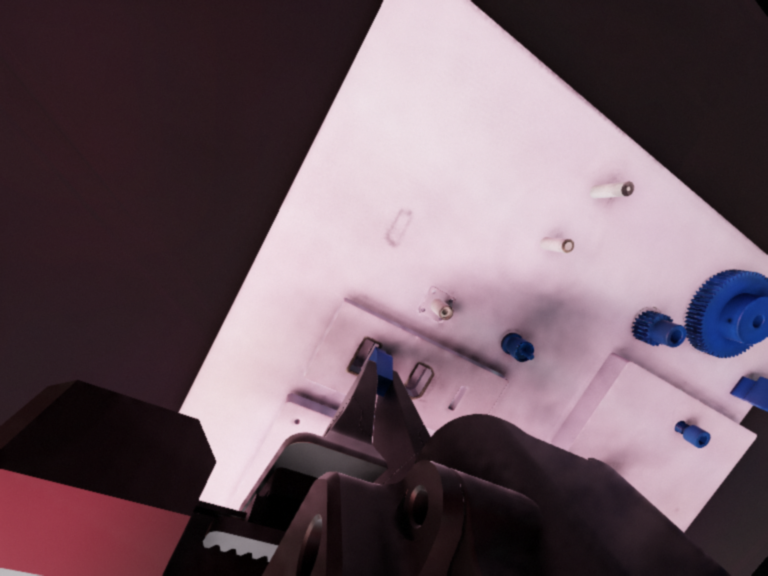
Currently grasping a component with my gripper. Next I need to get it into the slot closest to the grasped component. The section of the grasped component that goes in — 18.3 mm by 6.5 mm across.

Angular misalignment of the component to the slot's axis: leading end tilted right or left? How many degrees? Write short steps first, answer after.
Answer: Leading end at (372, 362)
20 mm back along its center line: (378, 379)
If it were straight, that would be at (378, 379)
The difference has a component of 0.3 px right
At about 1.98 px/mm, that's 0.3 / 1.98 = 0.2 mm
Its tail end leans asin(0.2 / 20) = 1° that way, so its leading end points left
So: 1 degree left
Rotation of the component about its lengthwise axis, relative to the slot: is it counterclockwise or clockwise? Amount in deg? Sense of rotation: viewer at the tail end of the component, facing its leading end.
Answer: 1 degree counterclockwise
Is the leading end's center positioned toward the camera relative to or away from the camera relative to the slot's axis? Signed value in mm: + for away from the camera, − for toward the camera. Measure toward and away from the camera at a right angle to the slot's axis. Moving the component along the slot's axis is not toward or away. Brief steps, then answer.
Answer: Leading end at (372, 362), slot at (364, 357)
Gap along the axis ≈ 0.8 mm
Pushed straight in, it lands at (372, 361)
Its miss has a component of 6.6 px away from the camera
Scale that way ≈ 1.61 px/mm
Offset = 6.6 / 1.61 = 4.1 mm
So: 4.1
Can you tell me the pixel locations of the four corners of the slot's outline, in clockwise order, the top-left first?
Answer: (366, 338), (379, 345), (362, 375), (348, 369)
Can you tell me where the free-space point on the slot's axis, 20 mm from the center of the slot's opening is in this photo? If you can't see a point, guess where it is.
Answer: (368, 374)
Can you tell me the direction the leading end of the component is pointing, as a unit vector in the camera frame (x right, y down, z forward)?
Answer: [-0.17, -0.20, 0.96]
